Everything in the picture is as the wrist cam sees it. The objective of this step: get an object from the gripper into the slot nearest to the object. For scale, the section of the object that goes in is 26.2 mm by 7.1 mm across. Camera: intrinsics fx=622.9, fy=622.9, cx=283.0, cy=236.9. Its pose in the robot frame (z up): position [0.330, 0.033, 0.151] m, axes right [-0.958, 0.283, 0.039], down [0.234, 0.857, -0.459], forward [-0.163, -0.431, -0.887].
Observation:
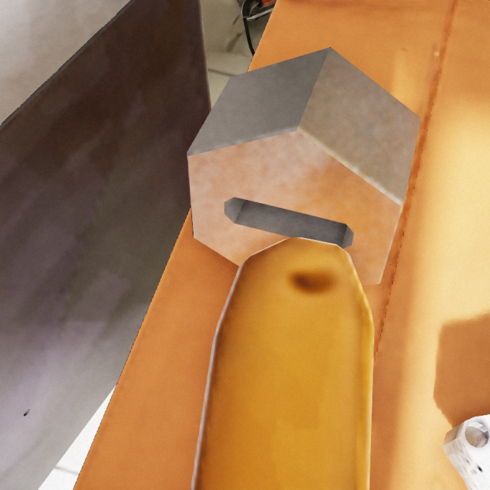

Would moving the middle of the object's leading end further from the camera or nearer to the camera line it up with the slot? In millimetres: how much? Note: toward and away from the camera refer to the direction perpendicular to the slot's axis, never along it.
4.0 mm further
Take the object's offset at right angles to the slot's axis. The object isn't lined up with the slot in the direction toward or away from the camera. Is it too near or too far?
Too near
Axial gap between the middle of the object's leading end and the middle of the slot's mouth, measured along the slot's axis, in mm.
6.6 mm
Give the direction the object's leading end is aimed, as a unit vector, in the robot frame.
[-0.39, -0.89, -0.24]
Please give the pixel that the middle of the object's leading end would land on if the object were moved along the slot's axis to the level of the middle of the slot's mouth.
(314, 218)
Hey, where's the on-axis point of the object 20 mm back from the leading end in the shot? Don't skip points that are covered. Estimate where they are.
(295, 331)
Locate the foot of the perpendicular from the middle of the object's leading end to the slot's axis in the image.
(278, 247)
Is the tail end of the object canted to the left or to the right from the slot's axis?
Right
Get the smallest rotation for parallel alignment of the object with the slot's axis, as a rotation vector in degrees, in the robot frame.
[1, 2, -9]
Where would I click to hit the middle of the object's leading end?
(306, 242)
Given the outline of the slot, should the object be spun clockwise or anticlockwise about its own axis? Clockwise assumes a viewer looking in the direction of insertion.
Clockwise
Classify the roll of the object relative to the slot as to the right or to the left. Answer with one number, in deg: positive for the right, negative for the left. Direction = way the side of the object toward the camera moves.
-9
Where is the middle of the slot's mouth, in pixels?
(287, 223)
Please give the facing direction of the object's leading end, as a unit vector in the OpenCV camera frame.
[0.11, -0.74, 0.66]
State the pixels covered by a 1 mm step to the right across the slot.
4.9
